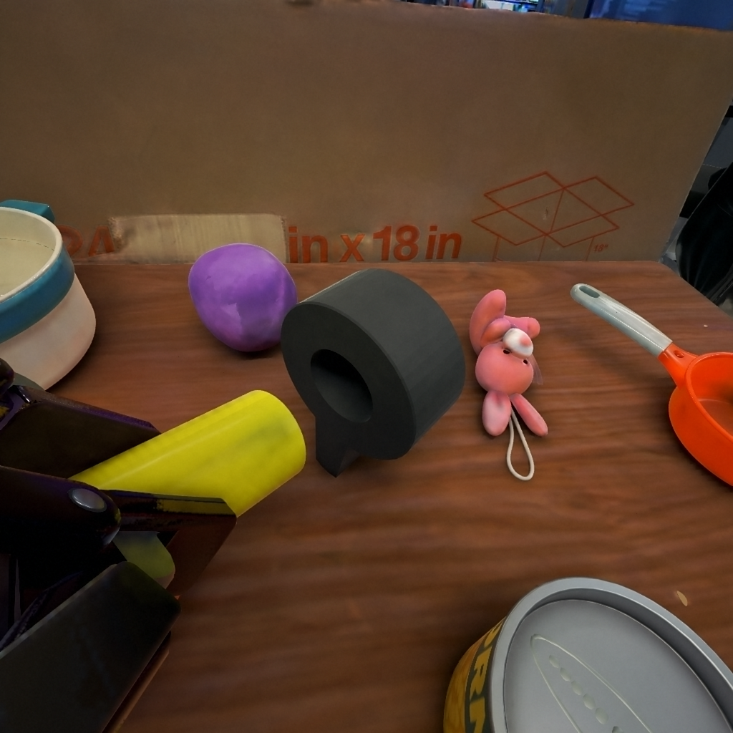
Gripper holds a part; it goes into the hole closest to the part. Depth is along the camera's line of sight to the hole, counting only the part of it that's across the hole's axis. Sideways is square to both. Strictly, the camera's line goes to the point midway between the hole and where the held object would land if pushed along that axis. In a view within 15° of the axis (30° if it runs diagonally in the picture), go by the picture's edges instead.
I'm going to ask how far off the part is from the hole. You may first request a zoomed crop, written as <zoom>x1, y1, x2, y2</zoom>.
<zoom>150, 290, 440, 580</zoom>
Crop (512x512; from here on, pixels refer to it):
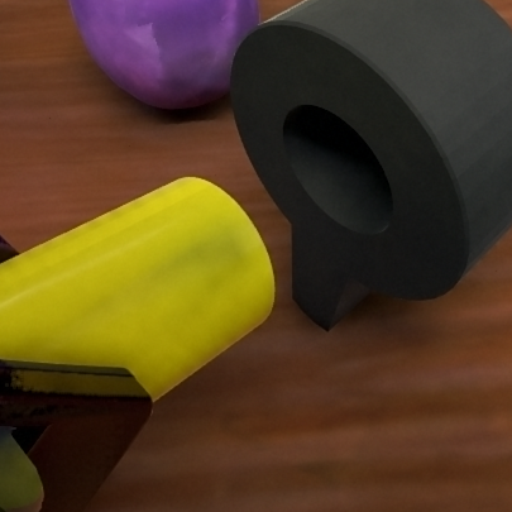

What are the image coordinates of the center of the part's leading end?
(217, 252)

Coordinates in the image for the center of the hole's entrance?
(335, 171)

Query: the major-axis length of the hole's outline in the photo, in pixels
152 px

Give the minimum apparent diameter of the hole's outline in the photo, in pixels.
77 px

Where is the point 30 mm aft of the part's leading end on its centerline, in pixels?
(61, 344)

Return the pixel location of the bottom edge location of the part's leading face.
(261, 323)

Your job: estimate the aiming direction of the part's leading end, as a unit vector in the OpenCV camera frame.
[0.61, -0.34, 0.72]

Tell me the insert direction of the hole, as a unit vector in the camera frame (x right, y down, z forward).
[0.65, -0.50, 0.57]

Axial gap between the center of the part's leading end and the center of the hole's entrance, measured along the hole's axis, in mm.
30.5 mm

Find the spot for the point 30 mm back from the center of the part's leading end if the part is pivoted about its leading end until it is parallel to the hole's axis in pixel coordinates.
(65, 366)

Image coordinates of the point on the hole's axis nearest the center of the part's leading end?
(219, 260)

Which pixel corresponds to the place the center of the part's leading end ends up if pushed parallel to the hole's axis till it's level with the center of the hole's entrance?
(334, 164)

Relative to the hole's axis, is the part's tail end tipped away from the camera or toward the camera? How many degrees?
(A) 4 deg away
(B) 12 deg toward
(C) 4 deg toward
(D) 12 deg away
B

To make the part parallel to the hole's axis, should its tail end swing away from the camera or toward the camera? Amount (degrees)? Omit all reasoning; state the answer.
Away, 12 deg

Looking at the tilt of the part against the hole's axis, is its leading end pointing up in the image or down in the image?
Down

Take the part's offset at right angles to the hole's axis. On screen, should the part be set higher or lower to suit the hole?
lower

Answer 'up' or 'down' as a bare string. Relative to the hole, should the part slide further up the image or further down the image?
down
